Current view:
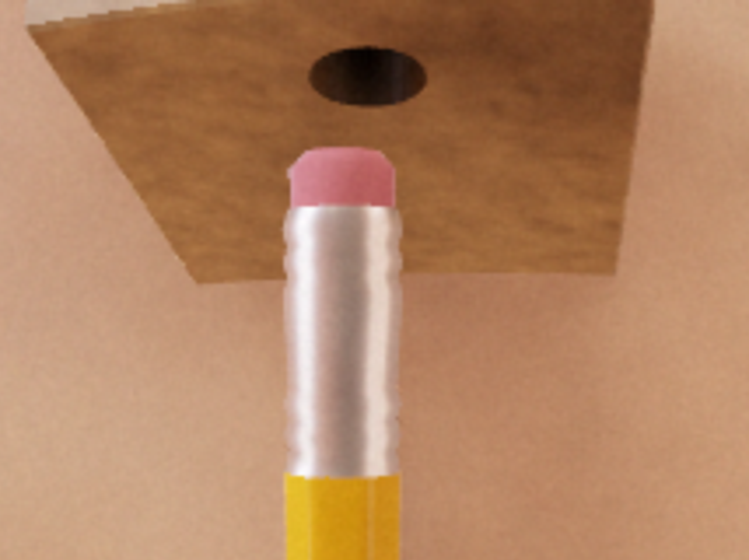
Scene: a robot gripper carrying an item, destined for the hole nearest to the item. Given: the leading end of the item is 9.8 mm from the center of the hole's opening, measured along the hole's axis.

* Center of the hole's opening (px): (367, 78)
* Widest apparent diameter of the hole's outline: 119 px
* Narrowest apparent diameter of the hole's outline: 60 px
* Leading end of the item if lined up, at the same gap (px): (365, 189)

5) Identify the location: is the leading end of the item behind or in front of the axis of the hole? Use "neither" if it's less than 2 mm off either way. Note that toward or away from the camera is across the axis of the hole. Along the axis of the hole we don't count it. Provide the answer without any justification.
In front

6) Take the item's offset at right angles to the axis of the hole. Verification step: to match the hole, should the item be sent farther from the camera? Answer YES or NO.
YES
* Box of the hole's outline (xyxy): [308, 46, 427, 107]

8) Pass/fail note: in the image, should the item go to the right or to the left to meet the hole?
To the right

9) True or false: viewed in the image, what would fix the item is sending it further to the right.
True

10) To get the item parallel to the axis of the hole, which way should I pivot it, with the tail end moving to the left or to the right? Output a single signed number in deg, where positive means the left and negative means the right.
1
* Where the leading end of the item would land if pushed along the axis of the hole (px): (345, 37)
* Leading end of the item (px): (342, 152)

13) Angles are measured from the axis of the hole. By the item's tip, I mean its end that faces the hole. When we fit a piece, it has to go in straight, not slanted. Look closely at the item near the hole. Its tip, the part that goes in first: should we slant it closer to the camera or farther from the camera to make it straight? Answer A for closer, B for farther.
B
